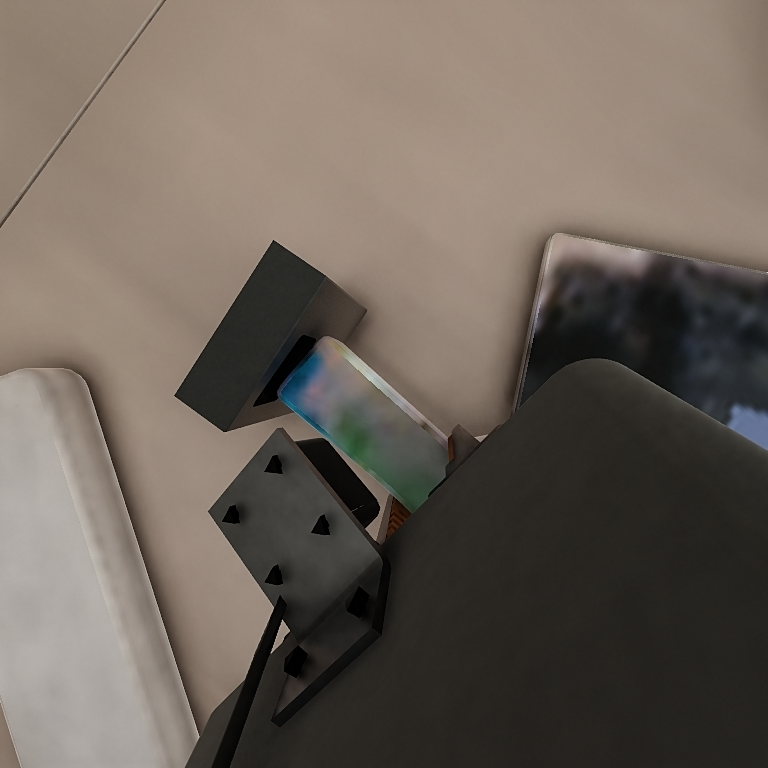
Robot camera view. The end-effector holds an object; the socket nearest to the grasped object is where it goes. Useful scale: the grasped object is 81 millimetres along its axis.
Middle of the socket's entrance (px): [286, 370]
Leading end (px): [305, 363]
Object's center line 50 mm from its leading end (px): [401, 446]
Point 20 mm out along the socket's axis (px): [329, 401]
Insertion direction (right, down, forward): [-0.82, -0.57, 0.08]
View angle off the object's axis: 77 degrees
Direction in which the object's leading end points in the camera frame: [-0.76, -0.65, 0.08]
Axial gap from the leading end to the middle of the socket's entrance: 2.3 mm
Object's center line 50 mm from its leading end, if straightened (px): [409, 436]
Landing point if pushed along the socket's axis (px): [301, 359]

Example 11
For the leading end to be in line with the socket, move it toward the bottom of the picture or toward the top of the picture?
Down

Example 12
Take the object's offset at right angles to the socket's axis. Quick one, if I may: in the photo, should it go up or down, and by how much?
Down, 6.7 mm

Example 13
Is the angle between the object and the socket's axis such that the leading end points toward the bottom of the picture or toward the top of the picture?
Up

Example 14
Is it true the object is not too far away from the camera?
No

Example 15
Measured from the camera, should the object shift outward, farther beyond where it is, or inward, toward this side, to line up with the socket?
Inward
